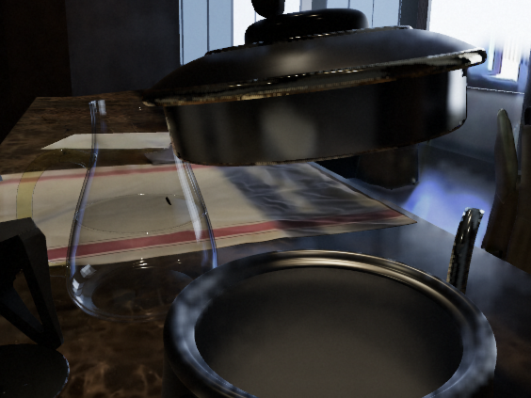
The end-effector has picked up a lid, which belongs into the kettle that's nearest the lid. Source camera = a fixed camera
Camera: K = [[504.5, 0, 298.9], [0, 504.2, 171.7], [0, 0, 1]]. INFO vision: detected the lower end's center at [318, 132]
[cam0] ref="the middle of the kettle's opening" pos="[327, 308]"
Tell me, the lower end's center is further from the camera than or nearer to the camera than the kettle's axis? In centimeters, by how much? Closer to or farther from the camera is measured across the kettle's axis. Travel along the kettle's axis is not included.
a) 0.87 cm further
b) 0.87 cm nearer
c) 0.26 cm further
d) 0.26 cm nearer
b
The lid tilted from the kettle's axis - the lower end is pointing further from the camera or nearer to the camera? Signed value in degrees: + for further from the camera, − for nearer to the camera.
-1
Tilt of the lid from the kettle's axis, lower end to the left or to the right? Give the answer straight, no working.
Right
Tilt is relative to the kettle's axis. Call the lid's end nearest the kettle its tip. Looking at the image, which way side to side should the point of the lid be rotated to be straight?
Left
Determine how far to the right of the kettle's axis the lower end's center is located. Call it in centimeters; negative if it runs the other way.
-0.46
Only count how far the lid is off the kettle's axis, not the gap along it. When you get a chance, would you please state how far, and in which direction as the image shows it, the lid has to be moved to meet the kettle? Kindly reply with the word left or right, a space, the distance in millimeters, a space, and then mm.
right 4.6 mm
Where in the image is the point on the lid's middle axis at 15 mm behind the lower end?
[310, 71]
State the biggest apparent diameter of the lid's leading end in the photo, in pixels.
295
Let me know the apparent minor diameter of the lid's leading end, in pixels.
45
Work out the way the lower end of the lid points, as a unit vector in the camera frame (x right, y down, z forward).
[0.13, 0.97, 0.22]
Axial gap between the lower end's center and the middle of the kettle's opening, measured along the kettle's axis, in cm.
5.23 cm
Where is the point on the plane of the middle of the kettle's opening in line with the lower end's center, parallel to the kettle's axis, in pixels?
[310, 323]
